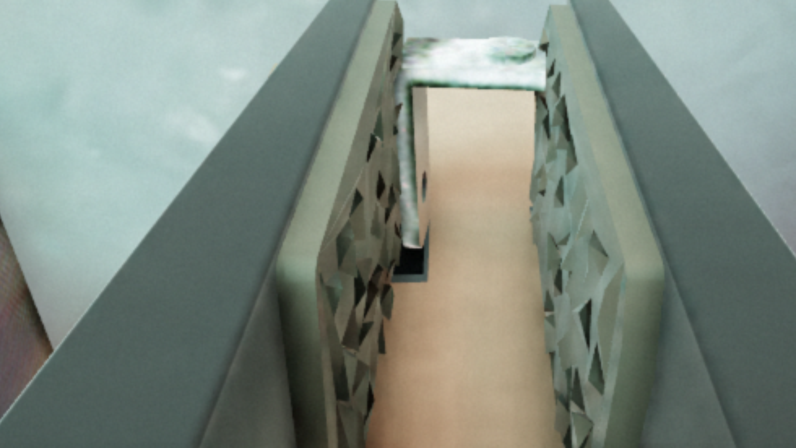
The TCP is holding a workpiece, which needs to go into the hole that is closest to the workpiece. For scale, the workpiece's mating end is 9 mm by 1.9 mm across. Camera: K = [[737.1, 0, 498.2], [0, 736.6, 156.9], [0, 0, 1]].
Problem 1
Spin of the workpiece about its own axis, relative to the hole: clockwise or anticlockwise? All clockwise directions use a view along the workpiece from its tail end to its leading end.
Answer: Clockwise
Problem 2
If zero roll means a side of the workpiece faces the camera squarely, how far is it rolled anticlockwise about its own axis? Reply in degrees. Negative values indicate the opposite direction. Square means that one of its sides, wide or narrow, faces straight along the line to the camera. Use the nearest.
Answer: -10
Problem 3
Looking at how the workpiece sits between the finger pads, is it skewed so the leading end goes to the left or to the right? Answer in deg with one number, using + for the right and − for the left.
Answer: 2
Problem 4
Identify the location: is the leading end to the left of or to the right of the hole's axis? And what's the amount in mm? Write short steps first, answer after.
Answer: Leading end at (418, 232), hole at (404, 243)
Gap along the axis ≈ 1.4 mm
Pushed straight in, it lands at (418, 242)
Its miss has a component of 13.8 px to the right
Scale that way ≈ 8.65 px/mm
Offset = 13.8 / 8.65 = 1.6 mm
So: 1.6 mm right
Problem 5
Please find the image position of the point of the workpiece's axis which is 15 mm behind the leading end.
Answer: (412, 115)
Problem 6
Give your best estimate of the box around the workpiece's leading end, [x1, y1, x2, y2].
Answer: [403, 210, 431, 255]
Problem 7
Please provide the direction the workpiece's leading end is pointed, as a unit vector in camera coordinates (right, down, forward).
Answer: [-0.01, 0.88, 0.48]
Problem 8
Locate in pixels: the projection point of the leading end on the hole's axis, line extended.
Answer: (404, 233)
